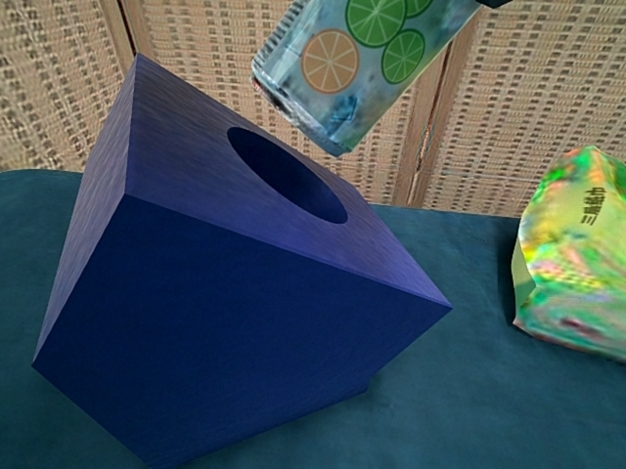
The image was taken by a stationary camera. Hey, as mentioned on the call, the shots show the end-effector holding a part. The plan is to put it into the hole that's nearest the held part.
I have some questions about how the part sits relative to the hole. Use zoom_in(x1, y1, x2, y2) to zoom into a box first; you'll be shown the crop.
zoom_in(100, 0, 420, 320)
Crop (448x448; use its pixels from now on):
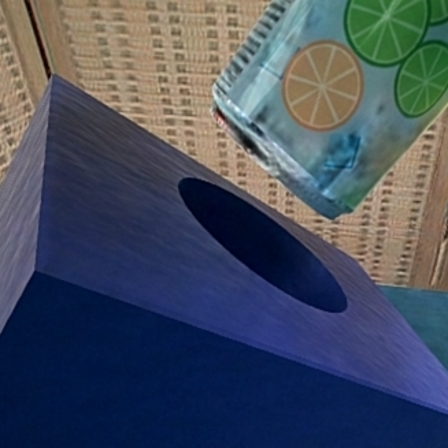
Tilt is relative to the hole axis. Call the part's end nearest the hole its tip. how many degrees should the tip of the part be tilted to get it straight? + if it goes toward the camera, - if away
-2°
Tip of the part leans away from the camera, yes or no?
No
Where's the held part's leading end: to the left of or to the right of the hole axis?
Left
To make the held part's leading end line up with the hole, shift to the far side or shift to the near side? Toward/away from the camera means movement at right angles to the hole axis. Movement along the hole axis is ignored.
Near side
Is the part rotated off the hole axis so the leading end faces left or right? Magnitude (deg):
3 degrees left
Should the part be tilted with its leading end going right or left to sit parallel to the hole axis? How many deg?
3 degrees right
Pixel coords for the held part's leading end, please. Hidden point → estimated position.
(274,167)
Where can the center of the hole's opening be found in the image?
(269,243)
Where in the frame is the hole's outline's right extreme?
(347,302)
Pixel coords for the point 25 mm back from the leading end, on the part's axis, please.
(327,99)
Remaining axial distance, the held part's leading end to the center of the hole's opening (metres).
0.0152 m
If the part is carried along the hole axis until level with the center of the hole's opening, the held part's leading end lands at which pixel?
(246,206)
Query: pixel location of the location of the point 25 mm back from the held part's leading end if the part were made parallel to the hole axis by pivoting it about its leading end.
(324,96)
